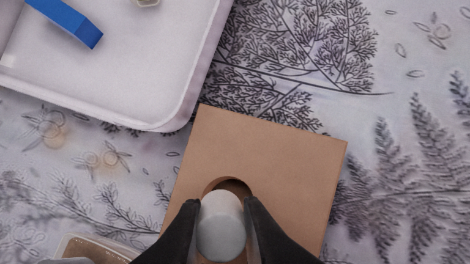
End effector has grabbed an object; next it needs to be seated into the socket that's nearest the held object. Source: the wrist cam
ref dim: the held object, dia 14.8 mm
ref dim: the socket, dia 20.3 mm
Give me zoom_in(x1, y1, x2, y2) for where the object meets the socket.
zoom_in(170, 134, 300, 264)
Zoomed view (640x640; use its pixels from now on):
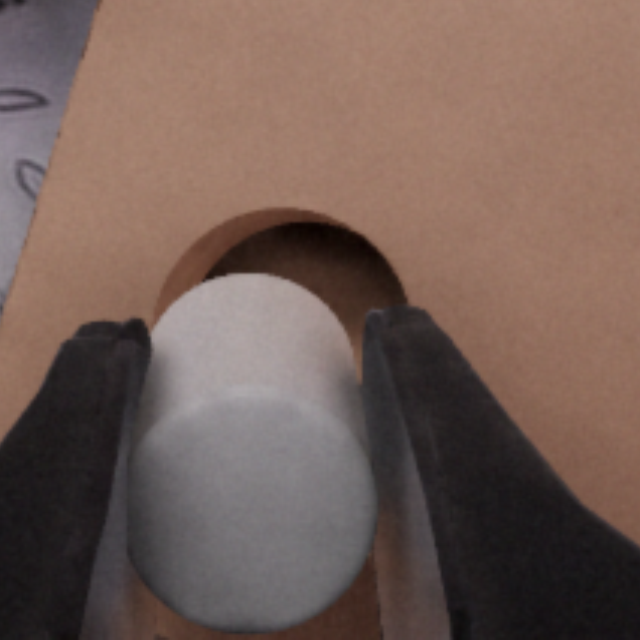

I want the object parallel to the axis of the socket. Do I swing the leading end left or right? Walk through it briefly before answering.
Leading end at (248, 377)
20 mm back along its center line: (248, 466)
If it were straight, that would be at (199, 374)
The difference has a component of 47.9 px right
At about 16.37 px/mm, that's 47.9 / 16.37 = 2.9 mm
Its rear end leans asin(2.9 / 20) = 8° that way, so its leading end points left
Answer: right

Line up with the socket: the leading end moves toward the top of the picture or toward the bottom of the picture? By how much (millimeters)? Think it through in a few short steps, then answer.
Leading end at (248, 377), socket at (281, 340)
Gap along the axis ≈ 17.2 mm
Pushed straight in, it lands at (282, 378)
Its miss has a component of 38.8 px toward the bottom of the picture
Scale that way ≈ 13.18 px/mm
Offset = 38.8 / 13.18 = 2.9 mm
Answer: 2.9 mm up

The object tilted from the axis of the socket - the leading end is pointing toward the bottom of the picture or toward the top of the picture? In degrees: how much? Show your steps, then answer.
Leading end at (248, 377)
20 mm back along its center line: (248, 466)
If it were straight, that would be at (199, 374)
The difference has a component of 92.3 px toward the bottom of the picture
At about 16.79 px/mm, that's 92.3 / 16.79 = 5.5 mm
Its rear end leans asin(5.5 / 20) = 16° that way, so its leading end points toward the top of the picture
Answer: 16° up
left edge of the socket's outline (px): (150, 340)
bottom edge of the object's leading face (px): (247, 481)
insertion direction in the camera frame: [0.12, 0.17, 0.98]
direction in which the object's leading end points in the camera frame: [-0.03, -0.10, 0.99]
